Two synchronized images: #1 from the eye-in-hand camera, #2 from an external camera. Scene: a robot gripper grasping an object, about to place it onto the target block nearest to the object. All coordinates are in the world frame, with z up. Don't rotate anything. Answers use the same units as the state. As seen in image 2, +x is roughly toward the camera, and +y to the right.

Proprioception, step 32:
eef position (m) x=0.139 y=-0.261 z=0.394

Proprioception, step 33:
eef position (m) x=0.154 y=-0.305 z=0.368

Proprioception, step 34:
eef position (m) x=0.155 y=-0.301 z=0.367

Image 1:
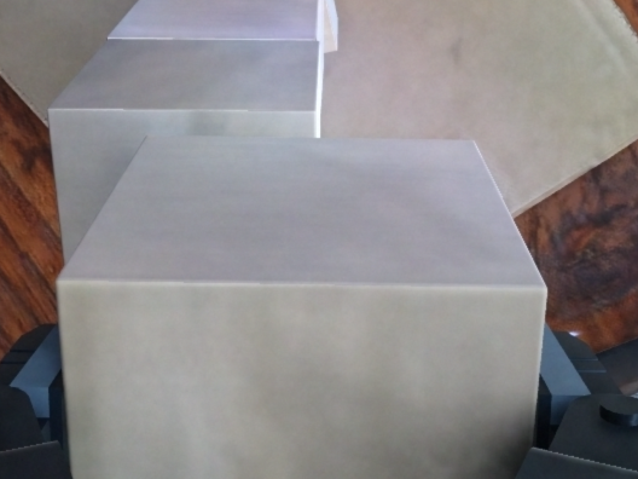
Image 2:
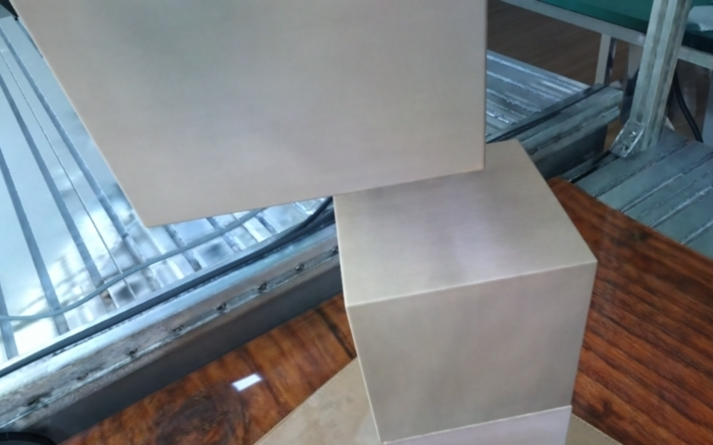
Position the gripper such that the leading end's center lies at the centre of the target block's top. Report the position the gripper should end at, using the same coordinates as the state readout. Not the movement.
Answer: x=0.148 y=-0.272 z=0.332
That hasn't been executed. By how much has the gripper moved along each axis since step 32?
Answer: x=0.016 y=-0.040 z=-0.027
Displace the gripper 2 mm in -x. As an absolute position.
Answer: x=0.153 y=-0.301 z=0.367
